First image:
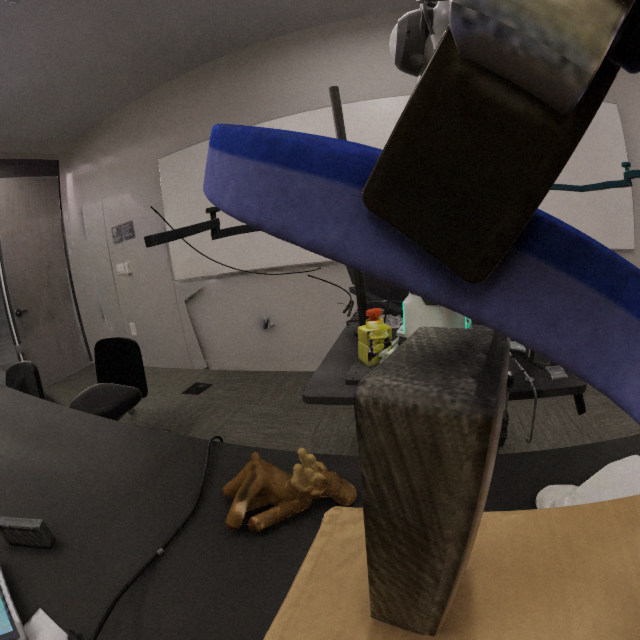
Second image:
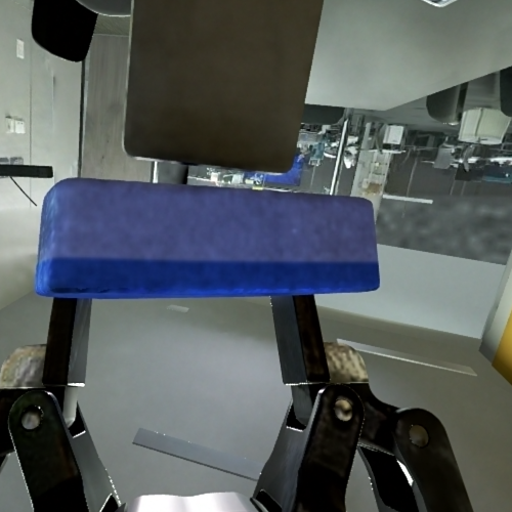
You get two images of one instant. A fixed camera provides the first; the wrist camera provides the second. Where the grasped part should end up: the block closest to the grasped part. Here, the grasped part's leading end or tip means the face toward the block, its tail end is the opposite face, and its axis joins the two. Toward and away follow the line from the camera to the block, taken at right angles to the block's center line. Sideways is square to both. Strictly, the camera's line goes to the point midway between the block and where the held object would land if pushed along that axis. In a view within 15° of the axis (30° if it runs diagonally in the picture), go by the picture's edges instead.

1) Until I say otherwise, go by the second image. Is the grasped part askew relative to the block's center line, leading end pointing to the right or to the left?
Left
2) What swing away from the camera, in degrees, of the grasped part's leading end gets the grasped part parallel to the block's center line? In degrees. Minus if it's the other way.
-26
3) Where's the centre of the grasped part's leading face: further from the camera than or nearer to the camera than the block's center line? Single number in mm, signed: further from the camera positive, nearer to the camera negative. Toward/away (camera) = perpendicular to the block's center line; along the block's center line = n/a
0.3
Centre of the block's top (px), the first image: [447, 351]
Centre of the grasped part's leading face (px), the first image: [444, 256]
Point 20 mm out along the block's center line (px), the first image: [445, 276]
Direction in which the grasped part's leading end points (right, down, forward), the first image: [-0.22, 0.82, 0.53]
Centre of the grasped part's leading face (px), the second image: [187, 236]
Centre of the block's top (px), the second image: [202, 164]
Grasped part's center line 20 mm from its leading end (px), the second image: [187, 296]
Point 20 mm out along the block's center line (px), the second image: [194, 224]
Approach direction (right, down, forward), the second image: [0.11, -0.96, -0.24]
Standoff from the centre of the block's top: 24.6 mm
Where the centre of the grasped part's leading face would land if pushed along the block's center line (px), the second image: [195, 163]
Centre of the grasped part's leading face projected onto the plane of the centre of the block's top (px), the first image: [447, 348]
